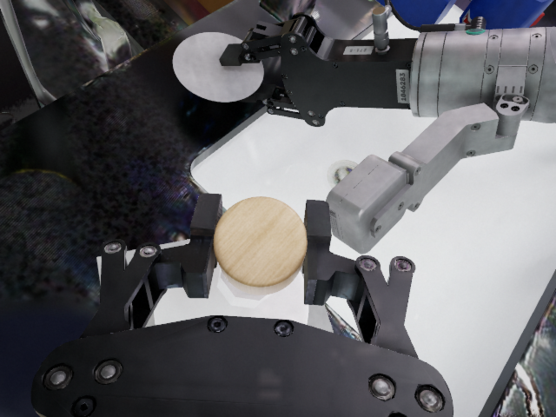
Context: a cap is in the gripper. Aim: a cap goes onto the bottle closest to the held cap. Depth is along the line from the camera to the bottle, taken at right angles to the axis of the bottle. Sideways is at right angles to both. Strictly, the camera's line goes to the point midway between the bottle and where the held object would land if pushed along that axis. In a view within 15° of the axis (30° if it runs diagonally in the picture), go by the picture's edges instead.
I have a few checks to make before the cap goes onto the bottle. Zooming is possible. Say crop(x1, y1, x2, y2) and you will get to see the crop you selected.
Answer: crop(190, 180, 340, 330)
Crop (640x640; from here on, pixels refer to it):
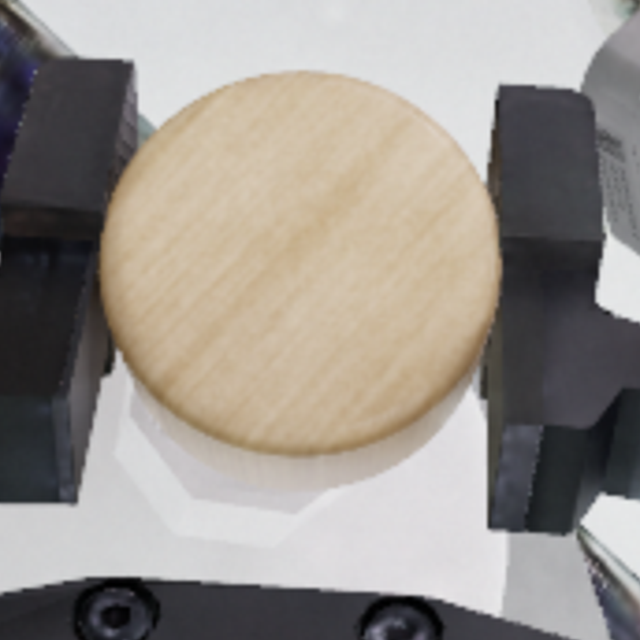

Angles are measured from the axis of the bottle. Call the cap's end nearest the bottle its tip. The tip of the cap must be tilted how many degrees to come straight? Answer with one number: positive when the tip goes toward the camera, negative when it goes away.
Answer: +9°

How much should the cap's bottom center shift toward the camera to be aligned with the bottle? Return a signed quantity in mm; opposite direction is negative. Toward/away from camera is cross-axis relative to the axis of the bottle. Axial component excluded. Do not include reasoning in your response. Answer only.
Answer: 0

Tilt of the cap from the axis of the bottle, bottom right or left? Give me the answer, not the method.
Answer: Right

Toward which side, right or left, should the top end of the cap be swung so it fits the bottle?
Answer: right
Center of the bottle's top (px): [260, 385]
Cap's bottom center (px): [303, 309]
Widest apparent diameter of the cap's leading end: 366 px
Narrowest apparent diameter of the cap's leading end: 350 px
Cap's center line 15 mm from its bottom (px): [301, 256]
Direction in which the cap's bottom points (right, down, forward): [-0.03, 0.36, 0.93]
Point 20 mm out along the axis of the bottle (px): [299, 311]
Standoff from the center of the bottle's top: 21 mm
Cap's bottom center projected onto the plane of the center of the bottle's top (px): [260, 387]
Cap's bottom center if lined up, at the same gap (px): [302, 306]
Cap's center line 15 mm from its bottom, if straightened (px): [339, 241]
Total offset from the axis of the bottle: 0 mm
